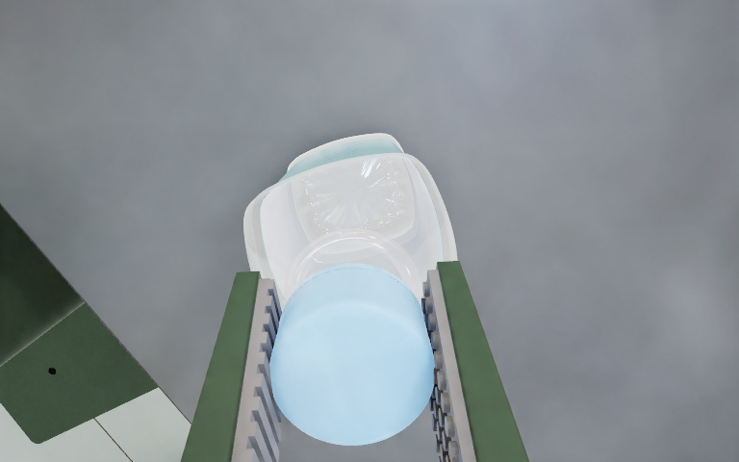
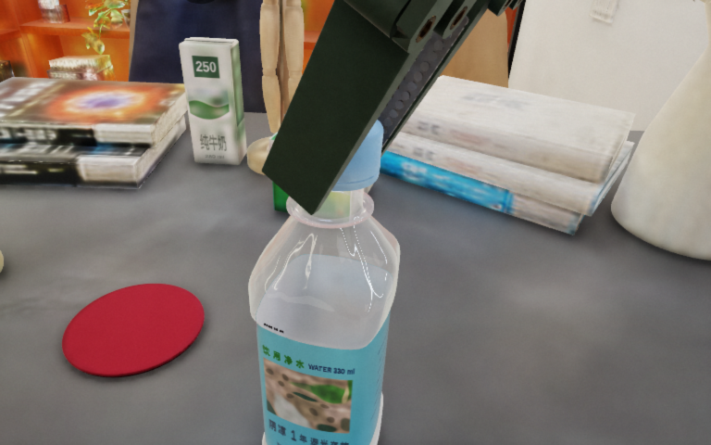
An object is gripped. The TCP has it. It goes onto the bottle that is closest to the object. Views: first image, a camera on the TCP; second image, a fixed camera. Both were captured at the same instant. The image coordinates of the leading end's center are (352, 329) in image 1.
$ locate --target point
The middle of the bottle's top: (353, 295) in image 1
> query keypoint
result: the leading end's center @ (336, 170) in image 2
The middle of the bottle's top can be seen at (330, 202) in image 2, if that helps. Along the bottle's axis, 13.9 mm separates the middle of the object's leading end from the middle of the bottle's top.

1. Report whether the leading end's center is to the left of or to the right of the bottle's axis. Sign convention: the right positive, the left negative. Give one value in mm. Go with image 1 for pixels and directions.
-0.1
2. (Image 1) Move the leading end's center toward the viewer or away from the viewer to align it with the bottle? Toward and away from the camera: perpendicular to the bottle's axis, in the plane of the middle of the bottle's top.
toward
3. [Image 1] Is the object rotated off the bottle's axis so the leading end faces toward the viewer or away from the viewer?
toward
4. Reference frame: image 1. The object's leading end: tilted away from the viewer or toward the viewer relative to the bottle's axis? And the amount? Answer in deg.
toward, 3 deg
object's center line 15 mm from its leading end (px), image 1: (352, 368)
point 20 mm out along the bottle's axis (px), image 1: (353, 332)
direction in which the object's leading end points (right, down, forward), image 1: [-0.03, -0.30, 0.95]
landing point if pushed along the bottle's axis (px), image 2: (335, 204)
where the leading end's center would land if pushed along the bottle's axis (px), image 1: (352, 304)
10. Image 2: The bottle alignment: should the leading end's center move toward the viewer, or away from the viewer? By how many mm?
away, 1.4 mm
